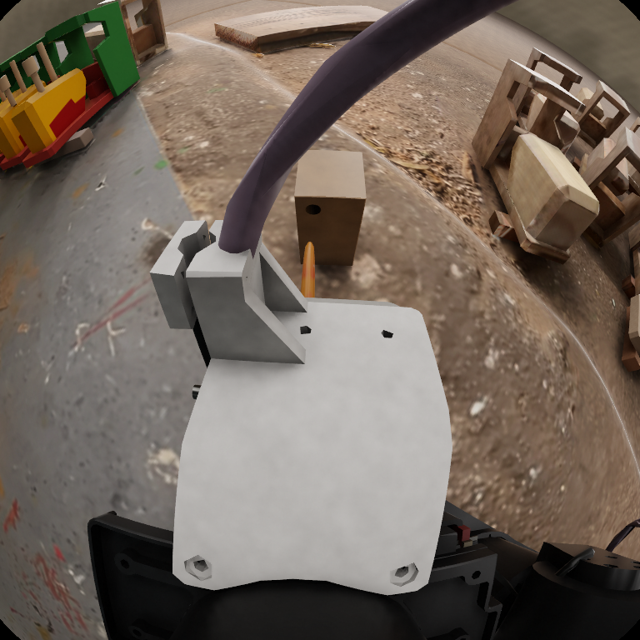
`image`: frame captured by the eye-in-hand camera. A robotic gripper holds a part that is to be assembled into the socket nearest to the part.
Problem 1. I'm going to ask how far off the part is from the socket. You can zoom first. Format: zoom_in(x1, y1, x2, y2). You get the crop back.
zoom_in(270, 180, 390, 300)
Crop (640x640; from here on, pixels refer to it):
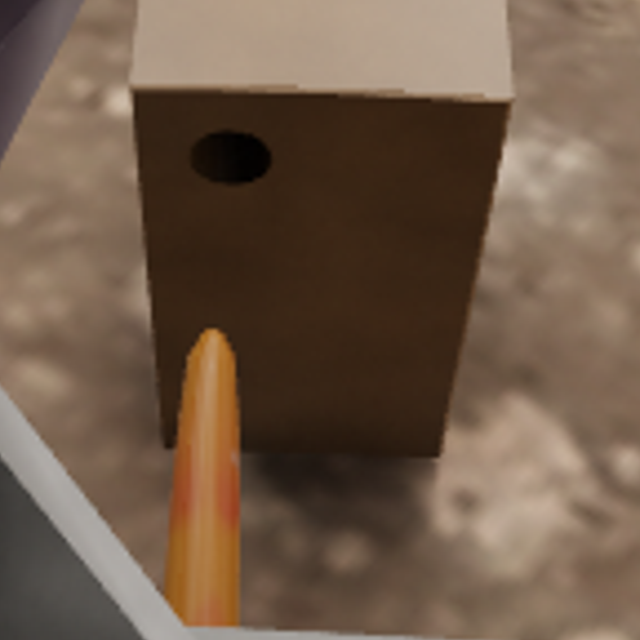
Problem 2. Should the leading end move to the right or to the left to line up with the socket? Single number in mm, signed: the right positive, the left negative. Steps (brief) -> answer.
Leading end at [212, 334], socket at [230, 158]
Gap along the axis ≈ 21.2 mm
Pushed straight in, it lands at [222, 170]
Its miss has a component of 7.2 px to the left
Scale that way ≈ 9.66 px/mm
Offset = 7.2 / 9.66 = 0.7 mm
So: 0.7
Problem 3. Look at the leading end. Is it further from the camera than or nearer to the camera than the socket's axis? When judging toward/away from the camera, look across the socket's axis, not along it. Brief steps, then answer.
Leading end at [212, 334], socket at [230, 158]
Gap along the axis ≈ 21.2 mm
Pushed straight in, it lands at [222, 170]
Its miss has a component of 12.9 px further from the camera
Scale that way ≈ 6.19 px/mm
Offset = 12.9 / 6.19 = 2.1 mm
So: further
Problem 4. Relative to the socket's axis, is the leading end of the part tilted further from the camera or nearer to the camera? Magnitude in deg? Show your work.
Leading end at [212, 334]
20 mm back along its center line: [203, 527]
If it were straight, that would be at [202, 513]
The difference has a component of 16.3 px further from the camera
At about 5.1 px/mm, that's 16.3 / 5.1 = 3.2 mm
Its rear end leans asin(3.2 / 20) = 9° that way, so its leading end points nearer to the camera
So: nearer, 9 degrees
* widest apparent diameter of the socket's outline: 83 px
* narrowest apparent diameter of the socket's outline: 53 px
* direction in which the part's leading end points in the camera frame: [0.03, -0.98, 0.19]
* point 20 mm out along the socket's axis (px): [221, 312]
